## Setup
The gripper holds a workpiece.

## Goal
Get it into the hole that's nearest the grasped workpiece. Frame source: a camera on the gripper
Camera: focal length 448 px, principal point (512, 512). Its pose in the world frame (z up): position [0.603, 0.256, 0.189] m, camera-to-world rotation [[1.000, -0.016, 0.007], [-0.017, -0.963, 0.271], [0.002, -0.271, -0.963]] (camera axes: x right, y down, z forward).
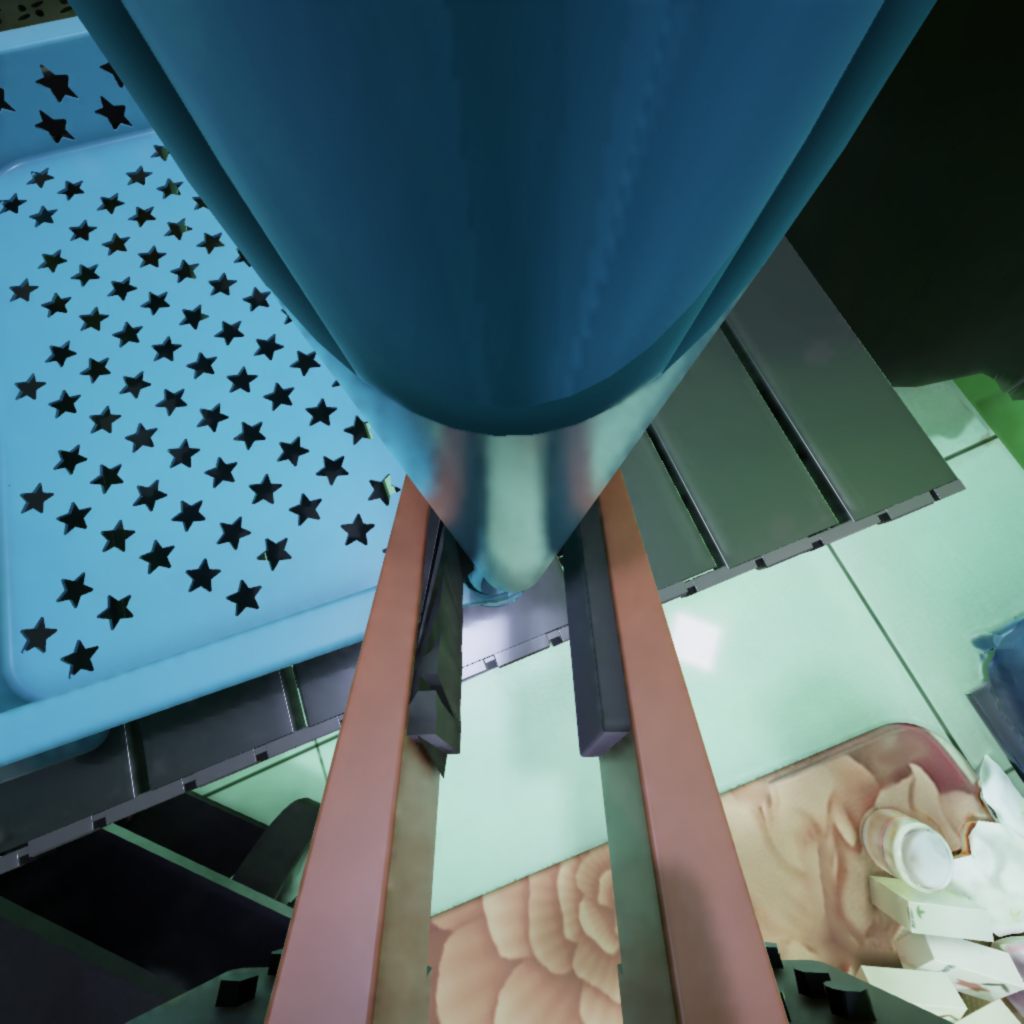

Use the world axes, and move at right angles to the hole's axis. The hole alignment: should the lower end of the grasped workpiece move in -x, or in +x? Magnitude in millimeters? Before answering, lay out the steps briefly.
Move right ≈ -5.8 mm, along [1.00, -0.02, 0.00]
Move down in the image ≈ -0.7 mm, along [-0.02, -1.00, 0.00]
x: -5.8 × 1.0 + -0.7 × -0.02 = -5.8 mm
Final answer: 5.8 mm -x
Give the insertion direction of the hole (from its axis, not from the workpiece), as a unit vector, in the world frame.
[0.00, 0.00, -1.00]
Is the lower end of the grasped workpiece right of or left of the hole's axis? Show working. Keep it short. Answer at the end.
Leading end at (512, 559), hole at (490, 558)
Gap along the axis ≈ 1.9 mm
Pushed straight in, it lands at (512, 560)
Its miss has a component of 21.3 px right
Scale that way ≈ 3.7 px/mm
Offset = 21.3 / 3.7 = 5.8 mm
Final answer: Right
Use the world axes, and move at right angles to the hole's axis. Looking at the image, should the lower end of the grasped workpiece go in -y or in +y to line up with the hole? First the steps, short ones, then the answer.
Move right ≈ -5.8 mm, along [1.00, -0.02, 0.00]
Move down in the image ≈ -0.7 mm, along [-0.02, -1.00, 0.00]
y: -5.8 × -0.02 + -0.7 × -1.0 = 0.8 mm
Final answer: +y
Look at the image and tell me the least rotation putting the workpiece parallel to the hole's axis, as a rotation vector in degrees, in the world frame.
[-1, 0, 0]
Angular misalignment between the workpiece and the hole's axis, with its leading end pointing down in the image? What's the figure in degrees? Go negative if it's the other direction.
-1
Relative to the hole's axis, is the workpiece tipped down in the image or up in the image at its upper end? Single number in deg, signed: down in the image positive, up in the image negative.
1
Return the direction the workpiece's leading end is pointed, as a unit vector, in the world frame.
[0.01, 0.02, -1.00]
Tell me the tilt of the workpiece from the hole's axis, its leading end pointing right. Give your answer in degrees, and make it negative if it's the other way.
0
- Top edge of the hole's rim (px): (491, 523)
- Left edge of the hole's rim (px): (454, 558)
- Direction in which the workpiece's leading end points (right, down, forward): [0.00, 0.25, 0.97]
